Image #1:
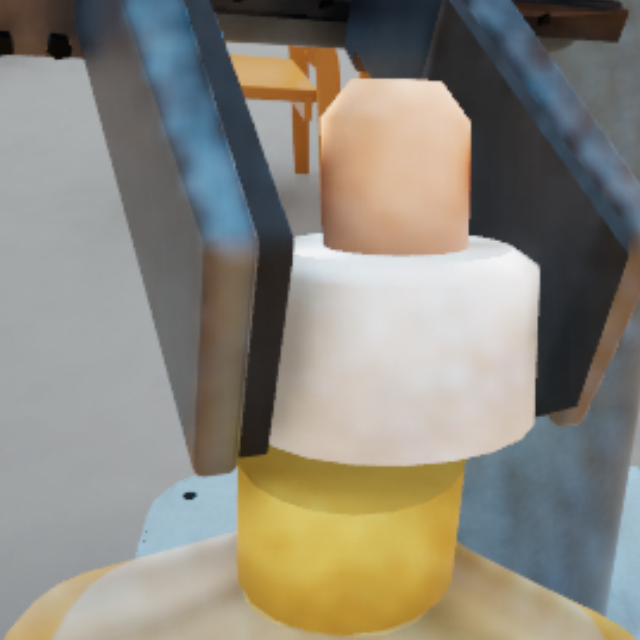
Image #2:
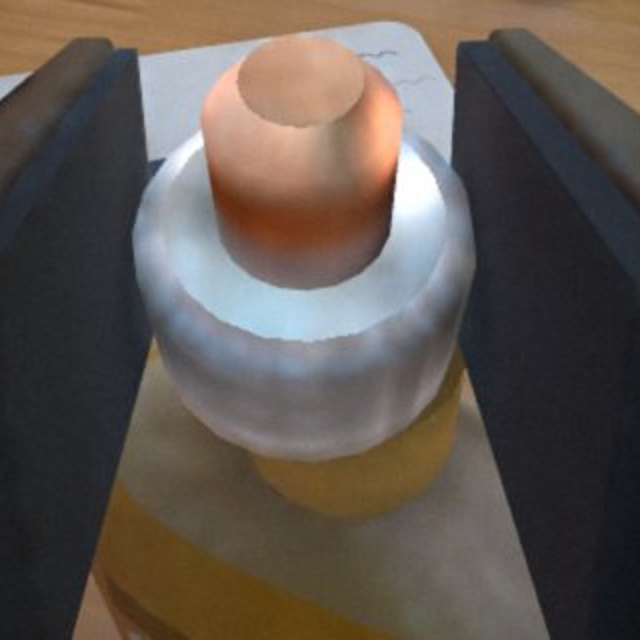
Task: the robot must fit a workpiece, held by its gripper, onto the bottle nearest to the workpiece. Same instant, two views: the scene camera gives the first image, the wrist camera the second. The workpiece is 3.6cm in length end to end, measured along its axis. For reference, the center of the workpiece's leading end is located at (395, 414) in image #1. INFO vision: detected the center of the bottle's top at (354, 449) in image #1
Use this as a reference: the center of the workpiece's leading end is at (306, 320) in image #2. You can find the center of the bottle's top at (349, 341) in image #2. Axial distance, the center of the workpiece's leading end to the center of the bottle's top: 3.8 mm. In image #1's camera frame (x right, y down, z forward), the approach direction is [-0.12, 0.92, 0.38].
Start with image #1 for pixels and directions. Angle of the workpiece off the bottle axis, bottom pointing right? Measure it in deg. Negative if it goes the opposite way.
4
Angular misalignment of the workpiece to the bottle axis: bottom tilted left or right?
right
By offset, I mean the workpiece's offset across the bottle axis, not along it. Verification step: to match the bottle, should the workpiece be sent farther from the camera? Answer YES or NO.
NO
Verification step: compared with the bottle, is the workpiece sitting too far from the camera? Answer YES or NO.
YES
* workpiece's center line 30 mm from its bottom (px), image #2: (302, 134)
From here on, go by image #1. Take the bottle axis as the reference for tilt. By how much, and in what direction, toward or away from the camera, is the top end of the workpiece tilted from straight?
10° away from the camera
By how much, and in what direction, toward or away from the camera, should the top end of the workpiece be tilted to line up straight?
10° toward the camera
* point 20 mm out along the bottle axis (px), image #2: (352, 206)
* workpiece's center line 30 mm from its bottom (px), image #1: (396, 141)
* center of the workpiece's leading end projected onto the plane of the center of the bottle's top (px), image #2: (307, 342)
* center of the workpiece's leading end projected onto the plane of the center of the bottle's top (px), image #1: (393, 443)
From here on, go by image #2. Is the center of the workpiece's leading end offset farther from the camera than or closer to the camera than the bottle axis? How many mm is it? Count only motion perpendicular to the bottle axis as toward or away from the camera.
0 mm
